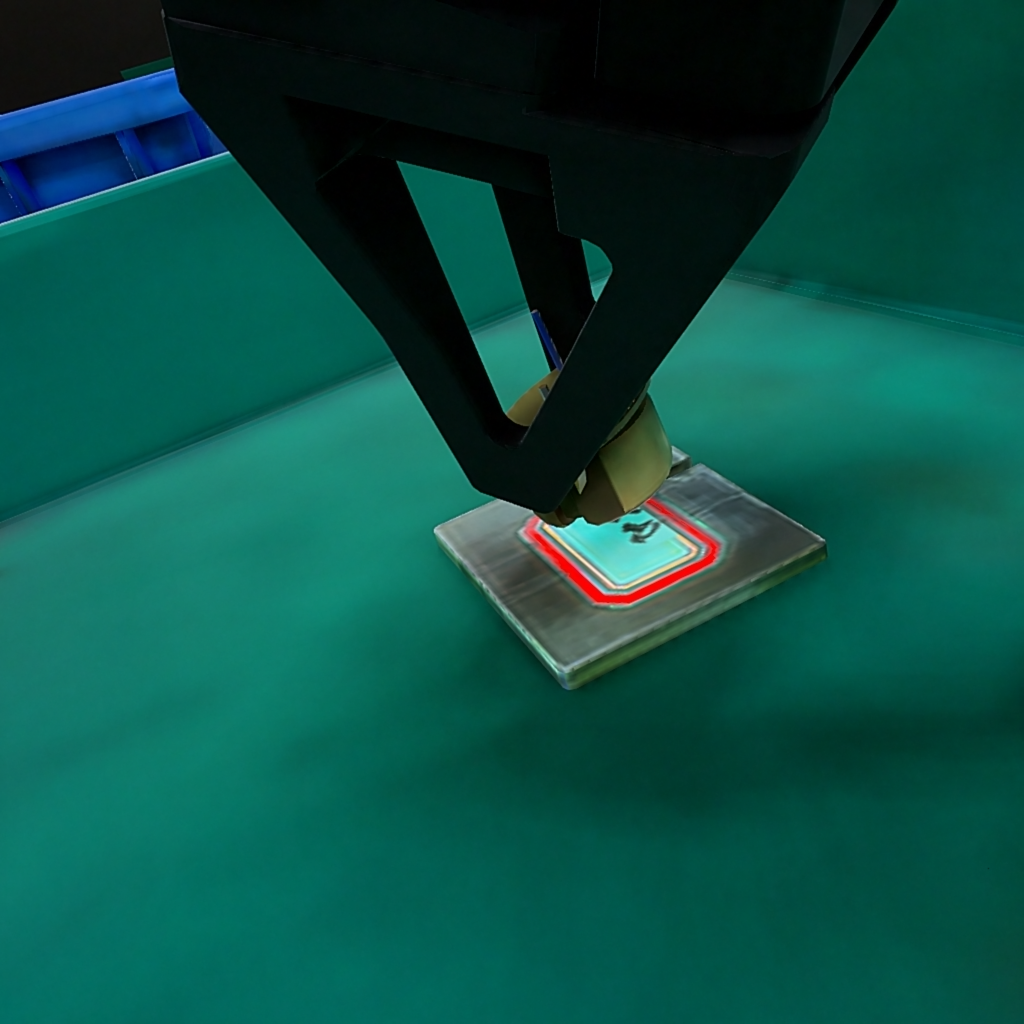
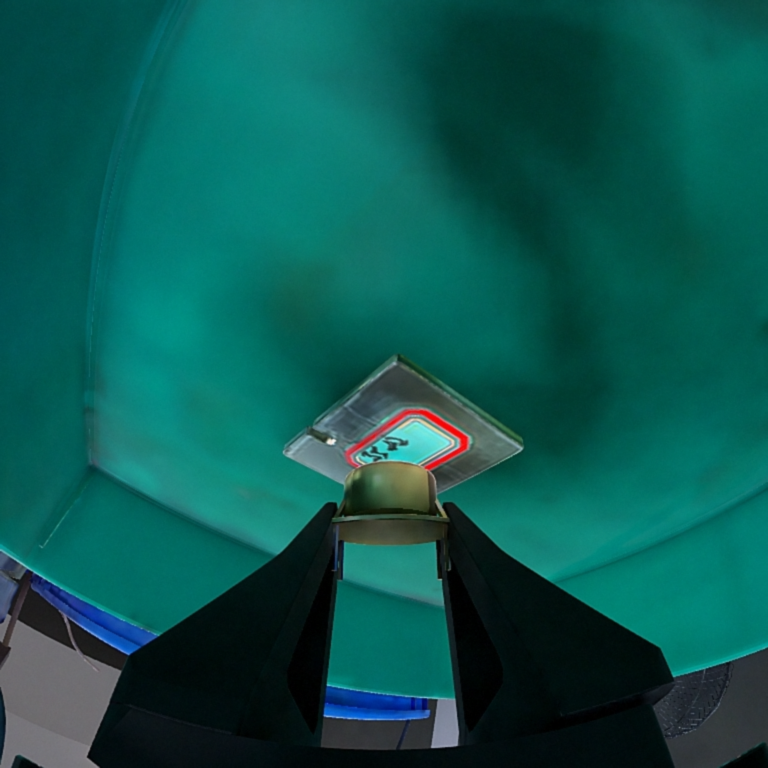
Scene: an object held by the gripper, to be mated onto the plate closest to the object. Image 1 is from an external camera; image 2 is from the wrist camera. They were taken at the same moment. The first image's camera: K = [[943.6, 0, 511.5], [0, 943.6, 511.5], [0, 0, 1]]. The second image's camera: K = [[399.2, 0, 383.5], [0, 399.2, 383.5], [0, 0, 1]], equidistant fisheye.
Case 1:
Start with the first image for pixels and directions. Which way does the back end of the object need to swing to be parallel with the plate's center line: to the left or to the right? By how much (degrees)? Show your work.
Leading end at [605, 488]
20 mm back along its center line: [561, 394]
If it were straight, that would be at [581, 385]
The difference has a component of 21.8 px to the left
At about 6.04 px/mm, that's 21.8 / 6.04 = 3.6 mm
Its back end leans asin(3.6 / 20) = 10° that way, so its leading end points to the right
Answer: 10 deg right

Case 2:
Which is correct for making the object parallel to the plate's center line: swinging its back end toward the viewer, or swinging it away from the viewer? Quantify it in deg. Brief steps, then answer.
Leading end at [605, 488]
20 mm back along its center line: [561, 394]
If it were straight, that would be at [581, 385]
The difference has a component of 1.5 px toward the viewer
At about 2.33 px/mm, that's 1.5 / 2.33 = 0.6 mm
Its back end leans asin(0.6 / 20) = 2° that way, so its leading end points away from the viewer
Answer: 2 deg away

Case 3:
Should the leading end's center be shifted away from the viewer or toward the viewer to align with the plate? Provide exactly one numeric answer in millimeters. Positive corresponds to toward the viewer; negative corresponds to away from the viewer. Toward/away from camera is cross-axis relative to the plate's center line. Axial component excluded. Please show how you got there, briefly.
The first image: leading end at [605, 488], plate at [613, 529]
The second image: leading end at [389, 476], plate at [396, 454]
Let g be the gap along the axis, d the offset away from the first image's camera, and s the offset to the right in the first image
s ≈ 0.4 mm
In the first image it looks 7.4 mm out along the axis: 0.85 g + 0.52 d = 7.4
In the second image it looks -1.0 mm across the axis (right is positive): -0.84 d - 0.54 s = -1.0
Solving: g = 8.1 mm, d = 0.9 mm
Answer: 0.9
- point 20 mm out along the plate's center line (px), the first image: [590, 431]
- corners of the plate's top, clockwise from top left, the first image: [429, 526], [647, 428], [841, 534], [562, 678]
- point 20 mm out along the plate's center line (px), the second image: [388, 512]
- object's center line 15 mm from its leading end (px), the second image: [390, 525]
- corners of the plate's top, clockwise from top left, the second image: [280, 455], [389, 355], [527, 448], [400, 512]
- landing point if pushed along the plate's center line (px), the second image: [392, 453]
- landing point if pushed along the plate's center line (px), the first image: [614, 526]
